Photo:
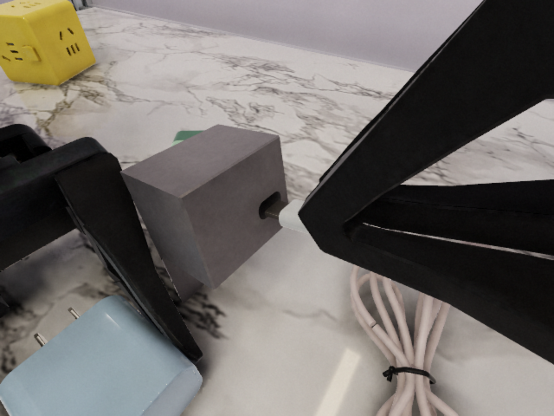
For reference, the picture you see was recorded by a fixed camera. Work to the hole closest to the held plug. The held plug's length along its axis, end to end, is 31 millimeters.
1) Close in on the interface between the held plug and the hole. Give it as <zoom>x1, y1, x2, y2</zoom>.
<zoom>230, 150, 330, 250</zoom>
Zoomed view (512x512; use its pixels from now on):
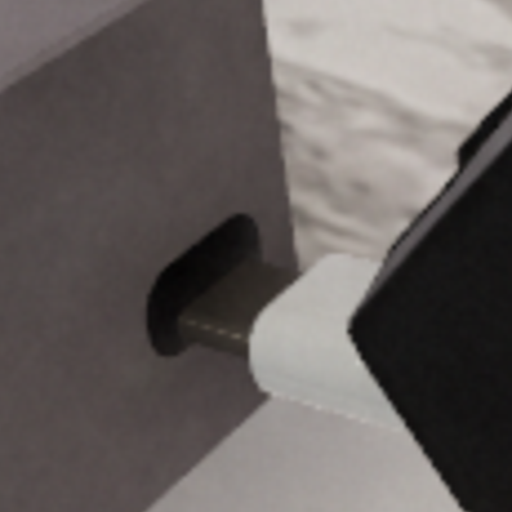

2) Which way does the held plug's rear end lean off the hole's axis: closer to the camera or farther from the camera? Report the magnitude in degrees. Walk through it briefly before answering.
If it were straight, the held plug would be seen about 55° from end-on
It's seen about 51° from end-on
Its rear end leans 55 - 51 = 4° closer to the camera, so its leading end points farther from the camera
Answer: 4° closer

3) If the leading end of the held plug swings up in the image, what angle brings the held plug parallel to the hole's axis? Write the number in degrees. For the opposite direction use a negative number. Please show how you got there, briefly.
Leading end at [216, 299]
10 mm back along its center line: [337, 330]
If it were straight, that would be at [339, 343]
The difference has a component of 11.8 px up in the image
At about 16.03 px/mm, that's 11.8 / 16.03 = 0.7 mm
Its rear end leans asin(0.7 / 10) = 4° that way, so its leading end points down in the image
Answer: 4

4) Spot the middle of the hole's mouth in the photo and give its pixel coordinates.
[205, 284]

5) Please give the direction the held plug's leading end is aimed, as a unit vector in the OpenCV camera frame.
[-0.76, -0.19, 0.62]

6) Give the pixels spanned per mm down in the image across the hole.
15.1

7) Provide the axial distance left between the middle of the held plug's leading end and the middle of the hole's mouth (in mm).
0.9

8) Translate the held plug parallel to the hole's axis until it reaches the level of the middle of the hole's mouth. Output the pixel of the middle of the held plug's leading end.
[205, 295]

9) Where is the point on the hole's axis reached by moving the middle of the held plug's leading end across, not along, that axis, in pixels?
[216, 288]

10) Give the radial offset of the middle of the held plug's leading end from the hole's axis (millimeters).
0.8
